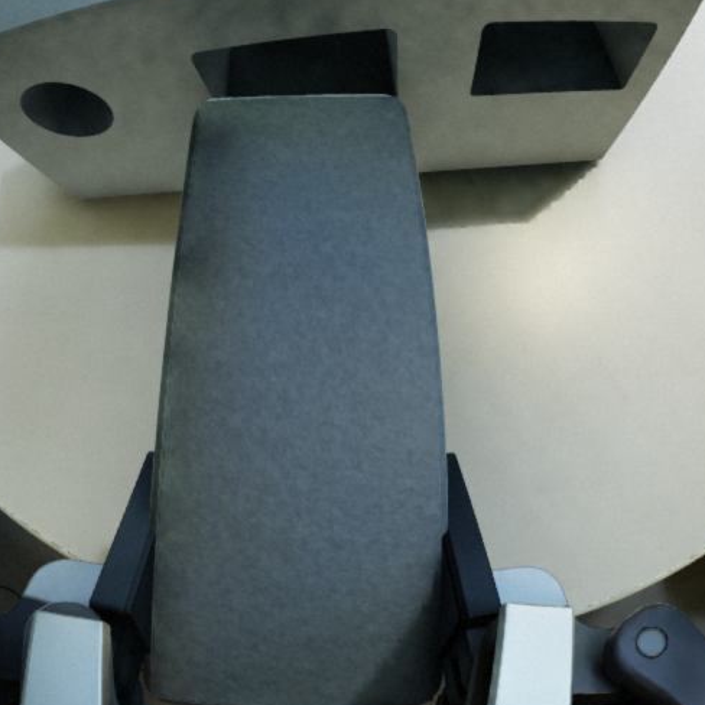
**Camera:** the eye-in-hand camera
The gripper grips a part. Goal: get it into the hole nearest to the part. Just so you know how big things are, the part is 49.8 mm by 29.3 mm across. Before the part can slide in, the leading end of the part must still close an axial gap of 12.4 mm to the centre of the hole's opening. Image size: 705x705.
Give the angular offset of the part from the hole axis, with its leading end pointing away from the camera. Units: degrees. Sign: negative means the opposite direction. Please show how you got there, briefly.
Leading end at (302, 130)
50 mm back along its center line: (303, 321)
If it were straight, that would be at (302, 328)
The difference has a component of 4.8 px towards the camera
At about 0.76 px/mm, that's 4.8 / 0.76 = 6.3 mm
Its tail end leans asin(6.3 / 50) = 7° that way, so its leading end points away from the camera
So: +7

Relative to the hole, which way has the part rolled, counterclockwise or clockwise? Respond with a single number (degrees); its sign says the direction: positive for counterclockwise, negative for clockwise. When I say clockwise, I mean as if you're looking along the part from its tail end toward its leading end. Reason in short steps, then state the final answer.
Across its leading end, its midline runs from (213, 132) to (390, 129)
Matched to the hole, that would run from (216, 140) to (391, 120)
So it's rolled about 9° clockwise
So: -9

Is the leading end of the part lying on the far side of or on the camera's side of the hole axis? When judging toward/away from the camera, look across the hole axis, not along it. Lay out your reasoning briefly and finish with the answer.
Leading end at (302, 130), hole at (300, 77)
Gap along the axis ≈ 12.4 mm
Pushed straight in, it lands at (301, 91)
Its miss has a component of 14.0 px away from the camera
Scale that way ≈ 2.29 px/mm
Offset = 14.0 / 2.29 = 6.1 mm
So: far side
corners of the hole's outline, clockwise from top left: (187, 53), (397, 27), (397, 101), (223, 118)
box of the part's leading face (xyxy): [204, 91, 398, 164]
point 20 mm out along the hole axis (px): (301, 143)
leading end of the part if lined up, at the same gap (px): (300, 116)
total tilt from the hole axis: 7 degrees
